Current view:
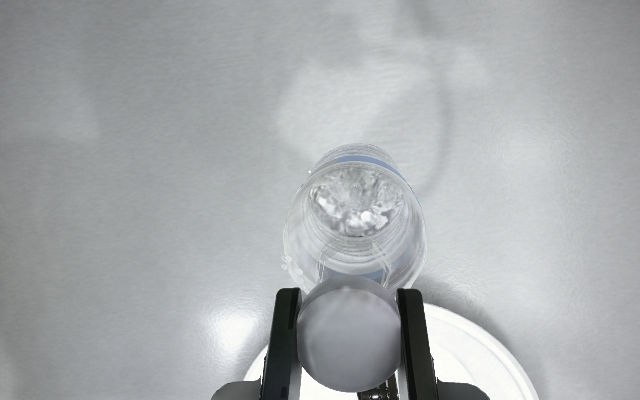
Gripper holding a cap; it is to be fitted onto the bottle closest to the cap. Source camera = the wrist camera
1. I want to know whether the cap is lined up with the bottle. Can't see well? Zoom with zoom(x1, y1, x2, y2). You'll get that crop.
zoom(230, 180, 450, 400)
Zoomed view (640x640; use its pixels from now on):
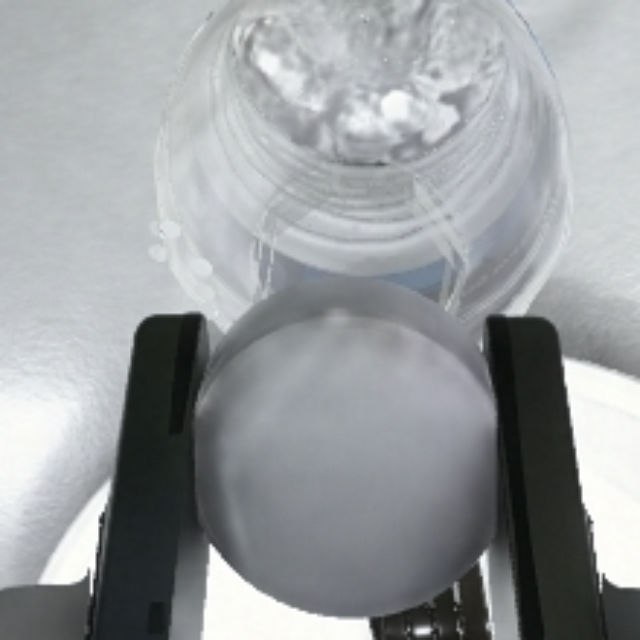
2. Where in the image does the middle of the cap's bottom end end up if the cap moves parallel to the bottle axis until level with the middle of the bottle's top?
(351, 345)
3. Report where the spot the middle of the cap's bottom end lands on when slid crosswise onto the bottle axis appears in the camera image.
(353, 352)
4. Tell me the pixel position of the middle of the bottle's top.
(356, 287)
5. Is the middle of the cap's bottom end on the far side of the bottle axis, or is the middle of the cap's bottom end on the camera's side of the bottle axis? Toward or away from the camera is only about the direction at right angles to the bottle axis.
Far side
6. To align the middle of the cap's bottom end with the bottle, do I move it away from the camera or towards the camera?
Towards
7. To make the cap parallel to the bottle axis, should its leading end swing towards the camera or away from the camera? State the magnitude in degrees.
1 deg towards
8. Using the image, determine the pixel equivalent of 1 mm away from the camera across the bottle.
8.7
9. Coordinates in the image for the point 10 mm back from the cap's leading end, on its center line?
(346, 462)
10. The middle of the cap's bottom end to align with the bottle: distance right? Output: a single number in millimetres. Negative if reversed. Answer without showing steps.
0.3
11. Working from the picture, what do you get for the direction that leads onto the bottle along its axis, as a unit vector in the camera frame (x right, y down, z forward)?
[0.08, -0.18, 0.98]
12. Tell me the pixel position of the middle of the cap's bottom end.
(348, 417)
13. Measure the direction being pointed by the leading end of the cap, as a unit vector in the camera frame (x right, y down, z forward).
[0.07, -0.16, 0.98]
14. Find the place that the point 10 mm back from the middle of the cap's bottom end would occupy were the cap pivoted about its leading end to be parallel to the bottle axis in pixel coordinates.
(346, 464)
